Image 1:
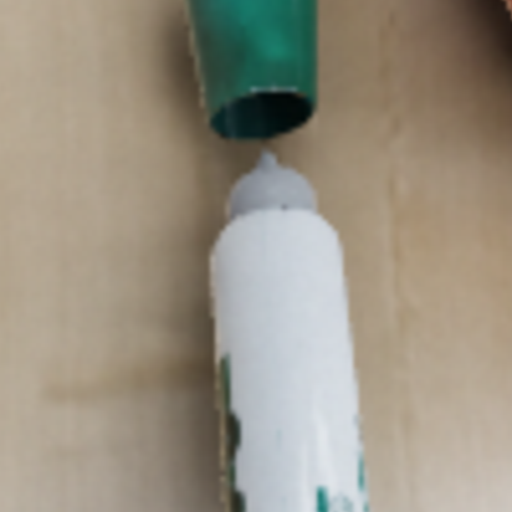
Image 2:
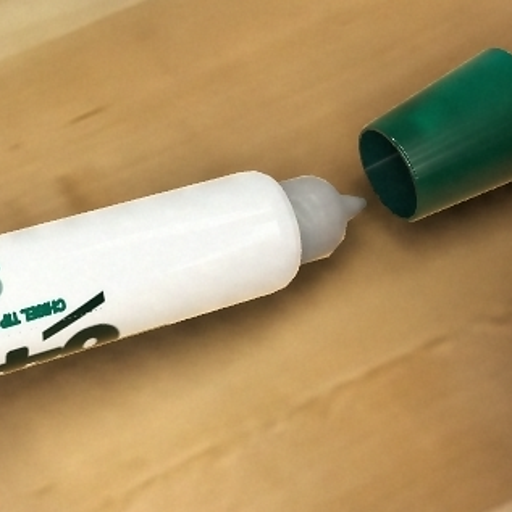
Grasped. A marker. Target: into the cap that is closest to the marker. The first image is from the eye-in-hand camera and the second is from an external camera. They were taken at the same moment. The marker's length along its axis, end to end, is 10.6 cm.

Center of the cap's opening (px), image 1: (261, 116)
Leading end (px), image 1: (266, 153)
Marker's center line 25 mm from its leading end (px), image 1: (279, 304)
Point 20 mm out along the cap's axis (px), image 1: (274, 251)
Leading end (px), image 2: (364, 202)
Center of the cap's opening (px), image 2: (388, 174)
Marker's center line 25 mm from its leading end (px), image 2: (209, 246)
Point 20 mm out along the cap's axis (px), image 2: (268, 236)
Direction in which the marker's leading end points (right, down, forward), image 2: [0.91, -0.28, 0.31]
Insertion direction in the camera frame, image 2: [0.87, -0.46, 0.17]
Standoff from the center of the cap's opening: 4.5 mm
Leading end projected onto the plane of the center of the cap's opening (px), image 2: (390, 188)
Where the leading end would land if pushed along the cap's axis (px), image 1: (263, 124)
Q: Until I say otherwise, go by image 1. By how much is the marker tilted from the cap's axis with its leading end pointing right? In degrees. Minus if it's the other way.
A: 0
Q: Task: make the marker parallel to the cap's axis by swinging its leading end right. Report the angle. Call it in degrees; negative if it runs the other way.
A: 0
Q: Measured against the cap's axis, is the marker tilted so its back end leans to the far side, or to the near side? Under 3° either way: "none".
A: Near side
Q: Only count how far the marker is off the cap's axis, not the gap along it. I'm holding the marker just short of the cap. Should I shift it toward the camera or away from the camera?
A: I should shift it toward the camera.
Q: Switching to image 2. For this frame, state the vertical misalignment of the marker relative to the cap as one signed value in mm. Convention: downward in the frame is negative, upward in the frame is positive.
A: -2.0 mm
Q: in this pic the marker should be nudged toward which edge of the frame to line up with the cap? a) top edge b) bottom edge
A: a
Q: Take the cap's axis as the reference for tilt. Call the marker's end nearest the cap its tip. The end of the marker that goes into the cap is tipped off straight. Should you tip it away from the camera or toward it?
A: toward
